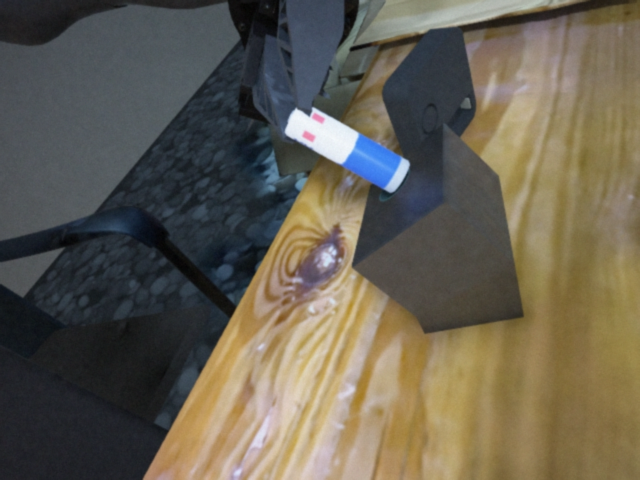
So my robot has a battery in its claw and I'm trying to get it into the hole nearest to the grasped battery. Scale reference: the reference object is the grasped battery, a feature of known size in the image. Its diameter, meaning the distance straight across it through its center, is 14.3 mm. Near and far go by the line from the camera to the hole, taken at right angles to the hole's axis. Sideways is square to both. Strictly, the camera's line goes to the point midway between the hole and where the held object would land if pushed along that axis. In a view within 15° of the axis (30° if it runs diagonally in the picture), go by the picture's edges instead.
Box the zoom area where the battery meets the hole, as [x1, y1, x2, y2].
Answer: [280, 50, 490, 260]
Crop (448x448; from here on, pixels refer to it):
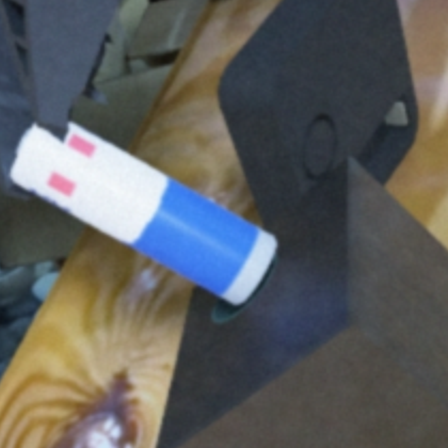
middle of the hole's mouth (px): (243,286)
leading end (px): (258,273)
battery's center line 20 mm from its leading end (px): (165,221)
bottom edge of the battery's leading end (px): (238,306)
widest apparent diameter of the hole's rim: 83 px
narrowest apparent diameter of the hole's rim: 27 px
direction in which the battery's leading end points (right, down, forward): [0.88, 0.47, 0.09]
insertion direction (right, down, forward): [0.76, 0.58, 0.28]
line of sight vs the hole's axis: 71 degrees
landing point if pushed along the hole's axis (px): (266,280)

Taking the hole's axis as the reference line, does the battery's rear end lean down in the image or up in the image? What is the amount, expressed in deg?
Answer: 12 degrees down

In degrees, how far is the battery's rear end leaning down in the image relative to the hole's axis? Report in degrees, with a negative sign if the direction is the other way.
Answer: 12

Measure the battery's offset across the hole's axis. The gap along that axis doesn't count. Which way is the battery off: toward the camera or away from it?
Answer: Toward the camera, 7.1 mm.

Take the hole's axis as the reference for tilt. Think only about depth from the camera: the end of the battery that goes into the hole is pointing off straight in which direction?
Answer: Toward the camera
